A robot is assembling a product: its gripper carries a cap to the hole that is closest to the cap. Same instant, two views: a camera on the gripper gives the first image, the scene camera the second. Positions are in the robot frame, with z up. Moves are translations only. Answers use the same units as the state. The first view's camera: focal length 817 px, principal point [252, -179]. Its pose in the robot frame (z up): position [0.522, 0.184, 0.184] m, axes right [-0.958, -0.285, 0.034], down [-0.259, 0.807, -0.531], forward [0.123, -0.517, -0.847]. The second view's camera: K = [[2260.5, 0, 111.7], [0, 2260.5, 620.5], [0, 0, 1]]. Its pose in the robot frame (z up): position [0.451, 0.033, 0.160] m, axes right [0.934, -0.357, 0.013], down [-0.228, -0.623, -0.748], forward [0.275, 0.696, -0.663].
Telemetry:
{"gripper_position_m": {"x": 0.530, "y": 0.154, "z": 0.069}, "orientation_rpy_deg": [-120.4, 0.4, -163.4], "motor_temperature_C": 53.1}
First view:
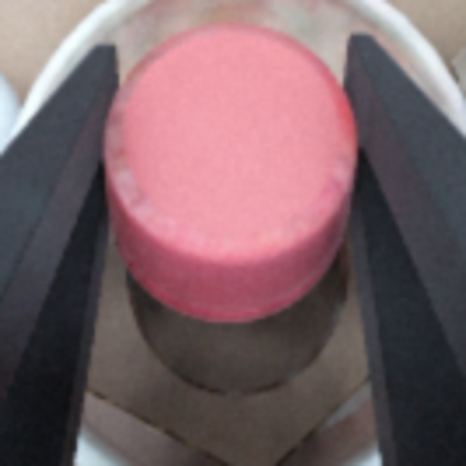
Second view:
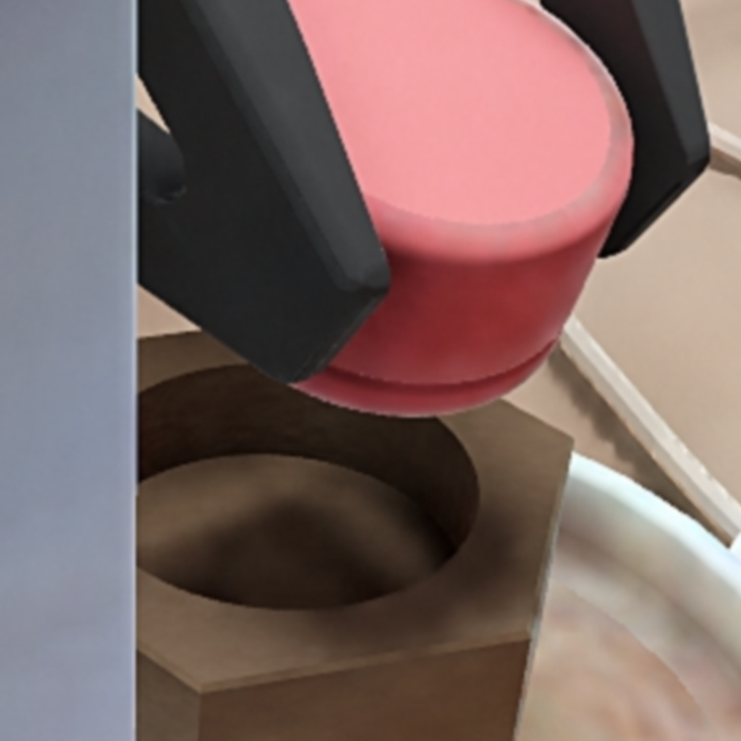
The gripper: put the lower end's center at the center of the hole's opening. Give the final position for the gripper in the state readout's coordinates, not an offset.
{"x": 0.526, "y": 0.160, "z": 0.044}
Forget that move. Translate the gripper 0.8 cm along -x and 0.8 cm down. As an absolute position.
{"x": 0.522, "y": 0.154, "z": 0.061}
